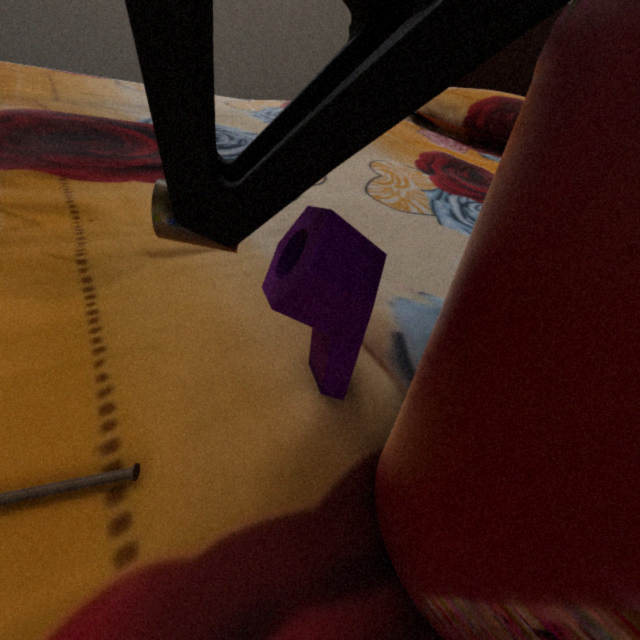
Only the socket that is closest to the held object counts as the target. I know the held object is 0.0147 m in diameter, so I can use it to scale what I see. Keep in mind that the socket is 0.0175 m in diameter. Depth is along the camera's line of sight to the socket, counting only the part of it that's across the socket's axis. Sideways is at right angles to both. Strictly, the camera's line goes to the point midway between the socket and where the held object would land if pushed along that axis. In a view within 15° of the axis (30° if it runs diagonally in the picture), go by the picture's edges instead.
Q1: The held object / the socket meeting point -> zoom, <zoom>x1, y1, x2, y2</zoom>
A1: <zoom>100, 110, 330, 340</zoom>
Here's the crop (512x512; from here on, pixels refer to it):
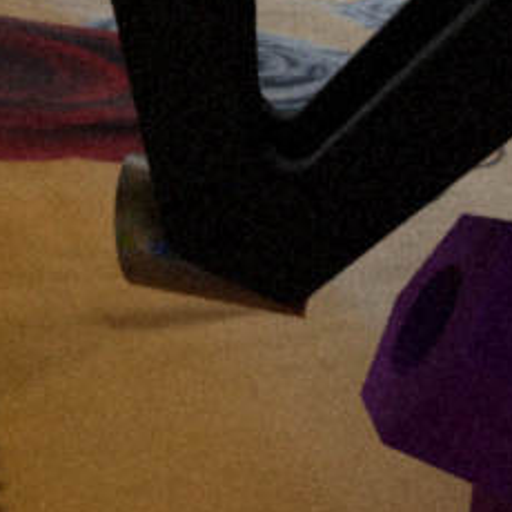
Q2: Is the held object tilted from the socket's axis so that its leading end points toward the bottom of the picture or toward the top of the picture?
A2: Up
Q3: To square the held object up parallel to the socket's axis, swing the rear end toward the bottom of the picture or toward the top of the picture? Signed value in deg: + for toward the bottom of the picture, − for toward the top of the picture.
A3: -19
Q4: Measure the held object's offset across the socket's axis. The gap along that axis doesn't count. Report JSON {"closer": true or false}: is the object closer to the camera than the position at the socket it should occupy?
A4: {"closer": false}
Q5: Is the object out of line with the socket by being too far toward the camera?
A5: No
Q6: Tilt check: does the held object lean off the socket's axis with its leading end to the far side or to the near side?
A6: Near side
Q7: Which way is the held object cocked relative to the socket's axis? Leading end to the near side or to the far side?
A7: Near side
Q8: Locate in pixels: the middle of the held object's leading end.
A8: [311, 262]
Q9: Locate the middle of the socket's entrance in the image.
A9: [423, 320]
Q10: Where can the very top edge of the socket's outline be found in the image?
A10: [455, 263]
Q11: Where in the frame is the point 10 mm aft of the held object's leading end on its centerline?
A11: [227, 242]
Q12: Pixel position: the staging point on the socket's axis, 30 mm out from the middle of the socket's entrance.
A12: [201, 184]
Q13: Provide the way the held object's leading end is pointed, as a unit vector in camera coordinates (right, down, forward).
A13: [0.93, 0.11, 0.34]
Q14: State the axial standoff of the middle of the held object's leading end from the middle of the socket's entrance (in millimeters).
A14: 16 mm
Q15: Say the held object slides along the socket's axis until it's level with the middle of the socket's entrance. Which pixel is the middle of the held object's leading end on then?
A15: [413, 323]
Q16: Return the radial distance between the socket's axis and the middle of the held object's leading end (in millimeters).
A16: 4 mm
